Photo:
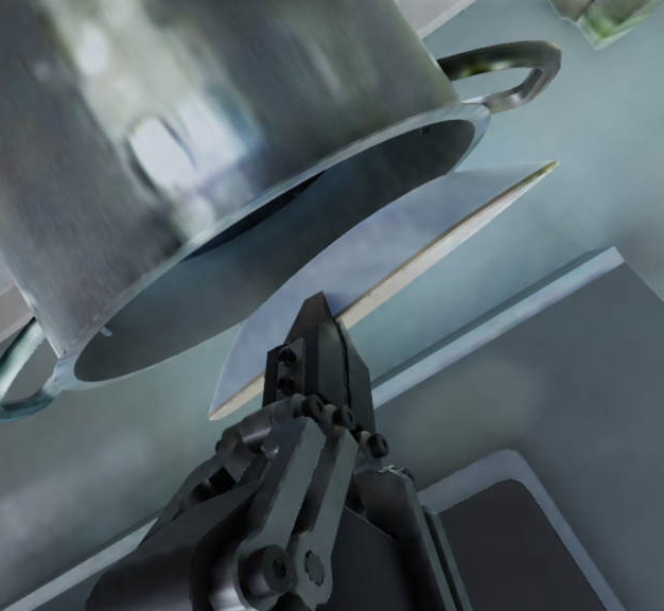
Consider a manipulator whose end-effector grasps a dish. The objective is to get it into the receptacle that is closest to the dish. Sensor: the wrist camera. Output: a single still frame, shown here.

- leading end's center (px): [339, 260]
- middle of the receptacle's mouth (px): [284, 267]
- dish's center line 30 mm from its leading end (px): [373, 304]
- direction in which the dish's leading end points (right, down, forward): [-0.59, -0.80, 0.11]
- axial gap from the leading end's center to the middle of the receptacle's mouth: 14 mm
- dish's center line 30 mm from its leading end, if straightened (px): [370, 307]
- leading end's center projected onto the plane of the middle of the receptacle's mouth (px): [326, 239]
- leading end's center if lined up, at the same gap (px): [297, 288]

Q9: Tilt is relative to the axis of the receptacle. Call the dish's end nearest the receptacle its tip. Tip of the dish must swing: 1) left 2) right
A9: 2

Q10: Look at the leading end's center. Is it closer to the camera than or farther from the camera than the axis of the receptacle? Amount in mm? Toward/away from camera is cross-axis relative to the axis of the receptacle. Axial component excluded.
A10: Hard to tell from this view: probably between 11 mm closer and 4 mm farther. I'd look again from closer, or from another side.

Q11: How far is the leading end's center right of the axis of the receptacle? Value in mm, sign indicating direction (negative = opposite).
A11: 27

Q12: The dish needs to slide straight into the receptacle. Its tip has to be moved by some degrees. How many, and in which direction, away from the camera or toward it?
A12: 2 degrees, toward the camera.
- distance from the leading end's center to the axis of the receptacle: 27 mm
